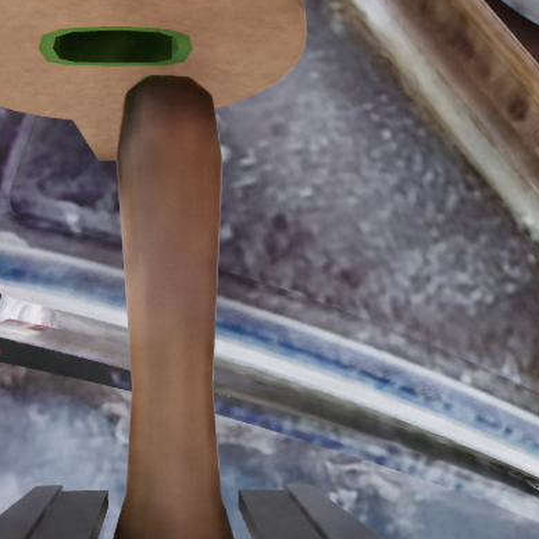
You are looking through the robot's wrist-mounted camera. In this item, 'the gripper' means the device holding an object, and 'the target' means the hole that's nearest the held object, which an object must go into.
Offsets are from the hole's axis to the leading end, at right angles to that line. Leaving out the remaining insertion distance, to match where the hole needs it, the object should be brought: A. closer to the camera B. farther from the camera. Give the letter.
B
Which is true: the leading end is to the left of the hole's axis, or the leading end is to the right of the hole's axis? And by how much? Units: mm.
Right, 11 mm
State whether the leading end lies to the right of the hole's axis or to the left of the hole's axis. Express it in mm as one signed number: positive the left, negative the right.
-11
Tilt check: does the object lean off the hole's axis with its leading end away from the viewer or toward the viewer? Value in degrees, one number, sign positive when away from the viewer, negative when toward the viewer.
14
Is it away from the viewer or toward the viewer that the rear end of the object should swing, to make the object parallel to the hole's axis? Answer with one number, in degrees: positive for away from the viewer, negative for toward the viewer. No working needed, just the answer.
14
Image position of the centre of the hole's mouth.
(115, 47)
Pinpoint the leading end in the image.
(168, 79)
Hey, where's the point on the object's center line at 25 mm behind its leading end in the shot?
(170, 170)
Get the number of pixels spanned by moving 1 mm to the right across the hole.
4.9
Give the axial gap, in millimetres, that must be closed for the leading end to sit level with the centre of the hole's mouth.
9 mm
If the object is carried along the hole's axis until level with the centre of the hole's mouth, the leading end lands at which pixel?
(168, 44)
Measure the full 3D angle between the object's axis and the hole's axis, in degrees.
14°
